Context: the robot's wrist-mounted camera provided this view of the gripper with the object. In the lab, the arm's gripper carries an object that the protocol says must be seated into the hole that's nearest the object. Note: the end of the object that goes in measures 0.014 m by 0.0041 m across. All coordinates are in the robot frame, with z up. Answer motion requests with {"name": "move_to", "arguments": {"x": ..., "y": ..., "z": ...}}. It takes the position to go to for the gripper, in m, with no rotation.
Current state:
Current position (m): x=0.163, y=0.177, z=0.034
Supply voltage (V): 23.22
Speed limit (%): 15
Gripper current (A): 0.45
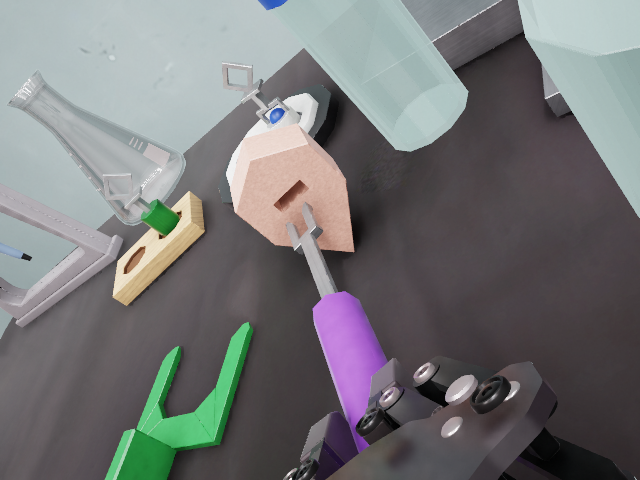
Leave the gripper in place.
{"name": "move_to", "arguments": {"x": 0.163, "y": 0.177, "z": 0.034}}
